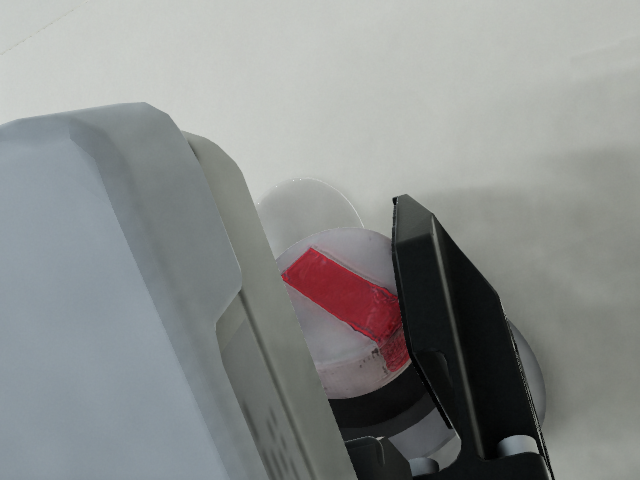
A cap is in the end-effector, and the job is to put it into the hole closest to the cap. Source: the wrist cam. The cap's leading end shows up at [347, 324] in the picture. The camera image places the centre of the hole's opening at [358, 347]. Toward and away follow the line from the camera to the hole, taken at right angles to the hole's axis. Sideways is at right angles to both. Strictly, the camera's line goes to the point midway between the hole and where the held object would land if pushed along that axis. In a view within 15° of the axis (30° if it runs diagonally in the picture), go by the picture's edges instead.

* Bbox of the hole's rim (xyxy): [278, 278, 444, 428]
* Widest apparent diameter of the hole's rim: 171 px
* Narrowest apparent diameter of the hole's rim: 143 px
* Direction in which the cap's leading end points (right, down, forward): [0.31, 0.63, 0.71]
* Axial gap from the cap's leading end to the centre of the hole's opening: 7.7 mm
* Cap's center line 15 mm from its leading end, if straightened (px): [329, 289]
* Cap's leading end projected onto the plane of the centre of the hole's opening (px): [356, 341]
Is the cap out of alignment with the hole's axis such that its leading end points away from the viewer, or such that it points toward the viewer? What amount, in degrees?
Toward, 1 degree
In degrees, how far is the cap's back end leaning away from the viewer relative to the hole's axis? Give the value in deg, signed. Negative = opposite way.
+1
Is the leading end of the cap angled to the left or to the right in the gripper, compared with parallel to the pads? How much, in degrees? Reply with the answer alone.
Left, 3 degrees
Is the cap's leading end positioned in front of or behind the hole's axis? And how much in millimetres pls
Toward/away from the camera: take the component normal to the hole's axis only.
Behind, 2.0 mm
